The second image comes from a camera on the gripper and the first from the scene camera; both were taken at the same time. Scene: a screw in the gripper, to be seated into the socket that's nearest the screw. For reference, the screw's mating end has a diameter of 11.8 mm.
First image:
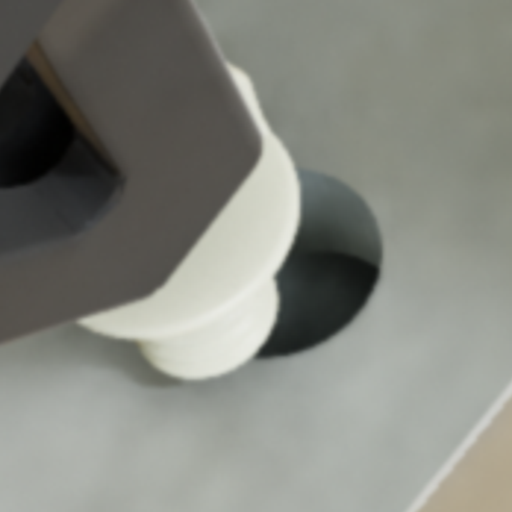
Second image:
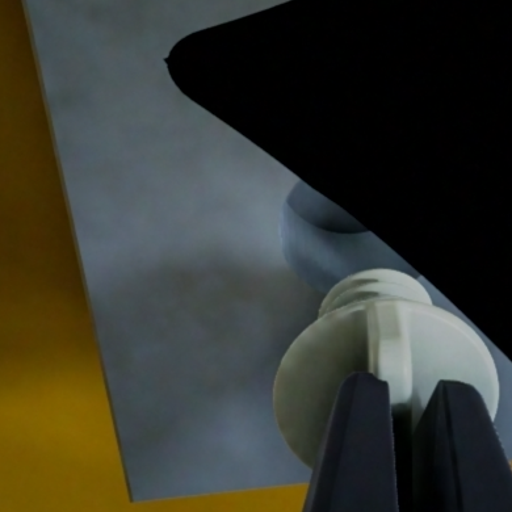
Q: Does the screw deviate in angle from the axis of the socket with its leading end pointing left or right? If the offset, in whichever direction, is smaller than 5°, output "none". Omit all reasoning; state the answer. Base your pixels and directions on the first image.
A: none

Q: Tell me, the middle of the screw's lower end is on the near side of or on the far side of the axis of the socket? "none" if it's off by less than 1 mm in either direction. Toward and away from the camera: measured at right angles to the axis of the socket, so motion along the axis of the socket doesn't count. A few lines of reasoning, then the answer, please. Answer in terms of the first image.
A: The first image: leading end at [208, 319], socket at [274, 261]
The second image: leading end at [376, 311], socket at [362, 228]
Let g be the gap along the axis, d the offset away from the first image's camera, and s the offset to the right in the first image
s ≈ -6.6 mm
In the first image it looks -2.0 mm out along the axis: 0.52 g + 0.86 d + 0.03 s = -2.0
In the second image it looks 8.6 mm out along the axis: 0.49 g - 0.47 d - 0.73 s = 8.6
Solving: g = 3.6 mm, d = -4.3 mm
So: Near side

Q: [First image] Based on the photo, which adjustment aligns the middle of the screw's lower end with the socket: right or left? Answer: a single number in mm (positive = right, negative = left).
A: 6.6

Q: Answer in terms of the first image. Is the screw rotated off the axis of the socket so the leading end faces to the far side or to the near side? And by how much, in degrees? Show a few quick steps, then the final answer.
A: If it were straight, the screw would be seen about 31° from end-on
It's seen about 33° from end-on
Its back end leans 33 - 31 = 2° to the far side, so its leading end points to the near side
So: 2° to the near side
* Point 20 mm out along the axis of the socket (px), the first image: [217, 132]
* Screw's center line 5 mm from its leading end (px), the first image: [193, 287]
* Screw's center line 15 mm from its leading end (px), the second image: [388, 398]
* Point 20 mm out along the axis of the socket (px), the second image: [381, 342]
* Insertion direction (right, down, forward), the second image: [-0.07, -0.42, 0.90]
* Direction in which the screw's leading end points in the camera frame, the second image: [-0.05, -0.39, 0.92]
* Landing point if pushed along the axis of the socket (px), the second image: [373, 292]
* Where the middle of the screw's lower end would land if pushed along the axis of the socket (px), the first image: [218, 339]

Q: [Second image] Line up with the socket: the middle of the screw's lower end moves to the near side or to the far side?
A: Near side

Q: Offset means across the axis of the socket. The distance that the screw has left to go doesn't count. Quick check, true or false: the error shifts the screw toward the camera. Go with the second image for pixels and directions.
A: False
